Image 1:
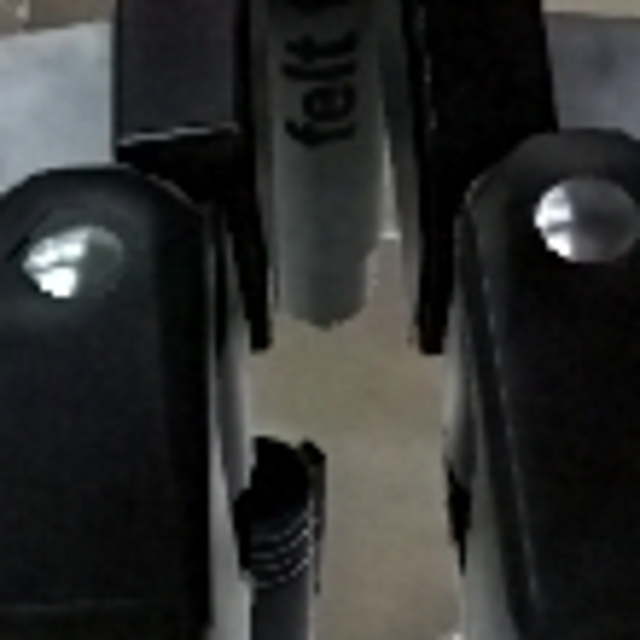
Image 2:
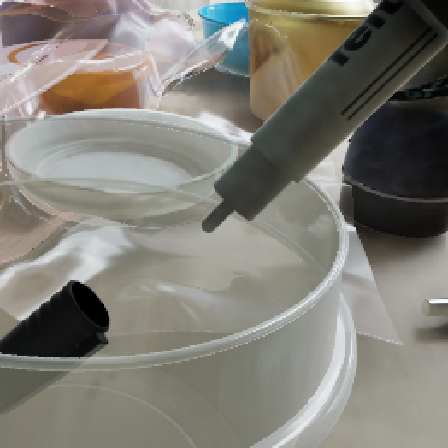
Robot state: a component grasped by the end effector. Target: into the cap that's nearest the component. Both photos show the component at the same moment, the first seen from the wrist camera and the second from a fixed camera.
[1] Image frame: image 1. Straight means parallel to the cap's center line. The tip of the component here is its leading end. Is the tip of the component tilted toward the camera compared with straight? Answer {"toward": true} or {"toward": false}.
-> {"toward": false}

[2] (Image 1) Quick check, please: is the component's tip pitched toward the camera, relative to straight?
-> No

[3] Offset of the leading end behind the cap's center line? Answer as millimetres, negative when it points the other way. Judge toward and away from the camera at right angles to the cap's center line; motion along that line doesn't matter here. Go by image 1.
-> -1.8

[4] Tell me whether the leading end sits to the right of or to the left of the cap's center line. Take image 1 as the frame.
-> Right

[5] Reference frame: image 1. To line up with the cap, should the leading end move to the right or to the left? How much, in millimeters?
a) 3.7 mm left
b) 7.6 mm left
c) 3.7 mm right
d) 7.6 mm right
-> b

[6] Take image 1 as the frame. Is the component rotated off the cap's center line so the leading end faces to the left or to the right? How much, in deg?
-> Right, 1°
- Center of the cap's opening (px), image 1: [257, 480]
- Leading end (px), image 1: [325, 325]
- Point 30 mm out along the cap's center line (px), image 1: [245, 303]
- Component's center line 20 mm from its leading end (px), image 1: [321, 199]
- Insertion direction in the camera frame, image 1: [-0.05, 0.67, 0.74]
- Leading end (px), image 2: [203, 230]
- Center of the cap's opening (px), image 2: [90, 304]
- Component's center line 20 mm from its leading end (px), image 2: [287, 147]
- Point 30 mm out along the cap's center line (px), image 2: [207, 210]
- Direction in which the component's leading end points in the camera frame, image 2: [-0.64, 0.70, 0.32]
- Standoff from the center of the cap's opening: 28.4 mm
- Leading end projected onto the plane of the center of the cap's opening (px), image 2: [86, 323]
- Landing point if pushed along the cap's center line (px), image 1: [327, 490]

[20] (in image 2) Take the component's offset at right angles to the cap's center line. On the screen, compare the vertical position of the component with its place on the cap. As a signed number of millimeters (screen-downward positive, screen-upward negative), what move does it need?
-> -2.4 mm

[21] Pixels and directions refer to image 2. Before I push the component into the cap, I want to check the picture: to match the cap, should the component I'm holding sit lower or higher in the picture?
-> higher
